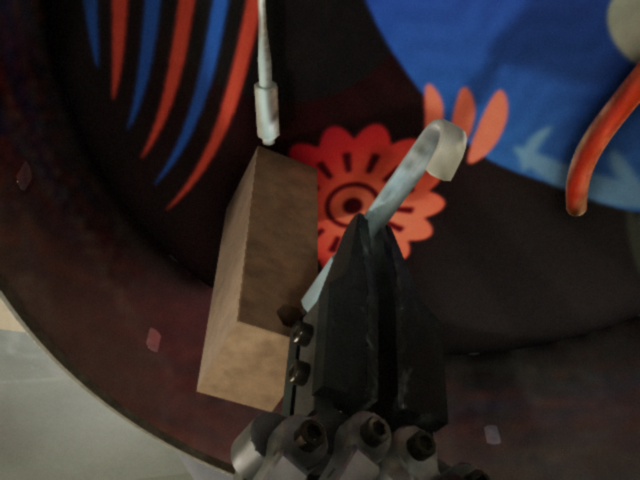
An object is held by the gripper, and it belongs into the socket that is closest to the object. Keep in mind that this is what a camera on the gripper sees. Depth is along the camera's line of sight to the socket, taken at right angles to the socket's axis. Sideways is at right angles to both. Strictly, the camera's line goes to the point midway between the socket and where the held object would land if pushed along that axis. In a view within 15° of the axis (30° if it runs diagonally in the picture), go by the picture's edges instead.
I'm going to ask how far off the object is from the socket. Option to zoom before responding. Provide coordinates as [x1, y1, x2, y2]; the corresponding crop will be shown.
[270, 260, 370, 360]
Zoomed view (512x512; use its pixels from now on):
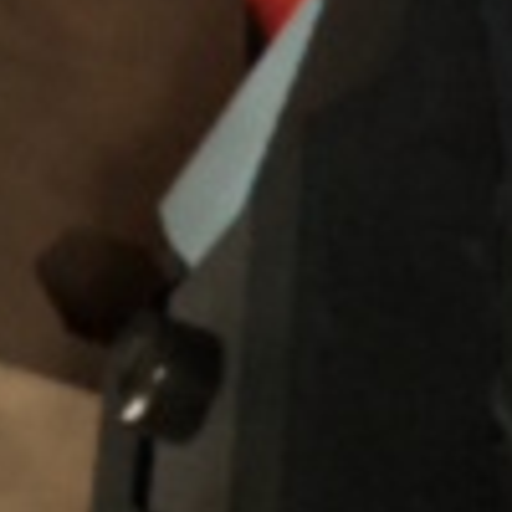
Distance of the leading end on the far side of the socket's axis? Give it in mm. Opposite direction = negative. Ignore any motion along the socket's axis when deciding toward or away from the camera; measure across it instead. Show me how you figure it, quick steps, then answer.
Leading end at (193, 279), socket at (109, 290)
Gap along the axis ≈ 0.1 mm
Pushed straight in, it lands at (192, 280)
Its miss has a component of 54.6 px further from the camera
Scale that way ≈ 11.62 px/mm
Offset = 54.6 / 11.62 = 4.7 mm
Final answer: +4.7
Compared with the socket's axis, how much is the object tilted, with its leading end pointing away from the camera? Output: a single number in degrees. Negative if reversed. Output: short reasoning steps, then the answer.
If it were straight, the object would be seen about 49° from end-on
It's seen about 50° from end-on
Its rear end leans 50 - 49 = 1° further from the camera, so its leading end points nearer to the camera
Final answer: -1
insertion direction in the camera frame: [-0.43, 0.69, 0.58]
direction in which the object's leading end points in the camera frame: [-0.46, 0.68, 0.57]
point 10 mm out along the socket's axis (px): (183, 177)
